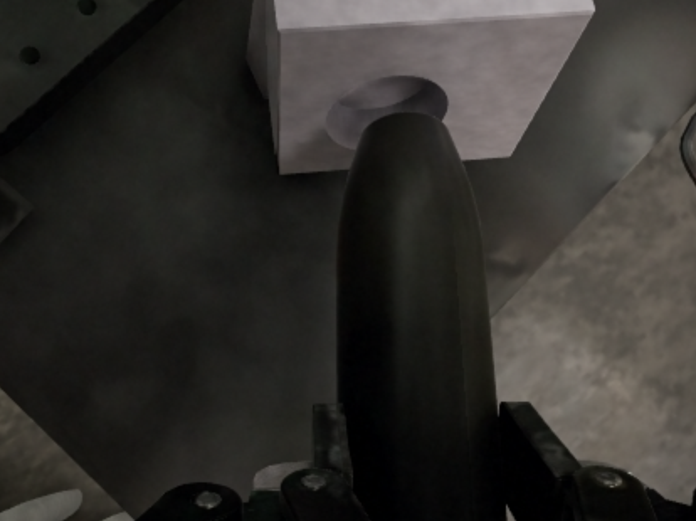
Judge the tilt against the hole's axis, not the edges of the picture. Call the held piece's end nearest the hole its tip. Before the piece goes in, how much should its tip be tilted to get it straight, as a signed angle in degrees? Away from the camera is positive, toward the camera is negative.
-2°
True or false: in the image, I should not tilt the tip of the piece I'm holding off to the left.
False
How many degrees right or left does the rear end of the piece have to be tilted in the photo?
6° right.
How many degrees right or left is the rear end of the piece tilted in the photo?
6° left.
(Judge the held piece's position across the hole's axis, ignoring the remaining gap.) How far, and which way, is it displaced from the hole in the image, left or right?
4 mm right
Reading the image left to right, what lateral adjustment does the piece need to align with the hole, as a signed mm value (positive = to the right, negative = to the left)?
-4 mm
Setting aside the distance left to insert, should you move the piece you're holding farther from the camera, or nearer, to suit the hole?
Farther
